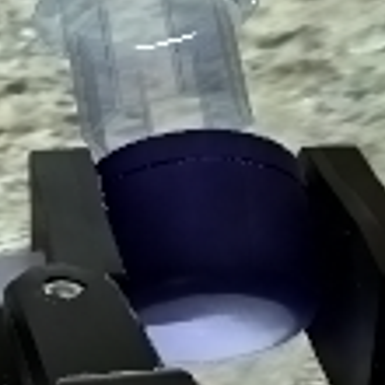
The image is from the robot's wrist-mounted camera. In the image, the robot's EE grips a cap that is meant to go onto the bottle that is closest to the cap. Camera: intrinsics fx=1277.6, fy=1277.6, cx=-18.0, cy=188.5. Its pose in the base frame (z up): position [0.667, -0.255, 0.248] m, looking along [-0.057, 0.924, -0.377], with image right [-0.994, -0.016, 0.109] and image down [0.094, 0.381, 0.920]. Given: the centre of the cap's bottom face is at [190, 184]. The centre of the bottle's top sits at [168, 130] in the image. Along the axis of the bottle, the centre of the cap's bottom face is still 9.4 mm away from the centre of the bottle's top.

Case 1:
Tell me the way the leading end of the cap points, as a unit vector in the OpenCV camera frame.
[-0.01, -0.88, 0.48]
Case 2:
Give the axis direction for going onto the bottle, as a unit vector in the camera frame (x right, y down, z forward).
[-0.11, -0.92, 0.38]
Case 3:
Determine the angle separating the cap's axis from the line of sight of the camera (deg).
62°
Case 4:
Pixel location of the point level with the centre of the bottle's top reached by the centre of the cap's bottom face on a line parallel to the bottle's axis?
[178, 121]
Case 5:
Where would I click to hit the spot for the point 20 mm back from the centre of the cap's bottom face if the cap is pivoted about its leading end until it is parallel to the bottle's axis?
[217, 330]
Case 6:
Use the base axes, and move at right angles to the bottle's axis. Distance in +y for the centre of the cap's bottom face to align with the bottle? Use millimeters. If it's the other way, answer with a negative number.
2.9
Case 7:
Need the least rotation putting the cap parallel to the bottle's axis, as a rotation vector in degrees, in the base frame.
[-6, -6, 0]
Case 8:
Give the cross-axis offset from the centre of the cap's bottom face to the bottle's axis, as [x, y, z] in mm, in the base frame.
[1.0, 2.9, 0.0]
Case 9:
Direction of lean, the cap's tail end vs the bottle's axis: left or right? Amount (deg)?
Left, 4°
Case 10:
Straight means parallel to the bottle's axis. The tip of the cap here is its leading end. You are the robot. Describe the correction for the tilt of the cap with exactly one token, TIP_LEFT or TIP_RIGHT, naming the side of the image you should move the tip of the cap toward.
TIP_LEFT
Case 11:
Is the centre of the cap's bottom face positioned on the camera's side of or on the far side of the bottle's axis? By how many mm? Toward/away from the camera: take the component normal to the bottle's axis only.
Camera's side, 2.6 mm
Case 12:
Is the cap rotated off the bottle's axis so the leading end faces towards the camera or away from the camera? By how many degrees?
Away, 7°
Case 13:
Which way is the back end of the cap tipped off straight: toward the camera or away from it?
The back end is tipped toward the camera.
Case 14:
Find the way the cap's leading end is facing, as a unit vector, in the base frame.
[-0.10, 0.11, -0.99]
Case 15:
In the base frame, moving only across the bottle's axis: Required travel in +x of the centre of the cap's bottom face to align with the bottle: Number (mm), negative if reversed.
1.0
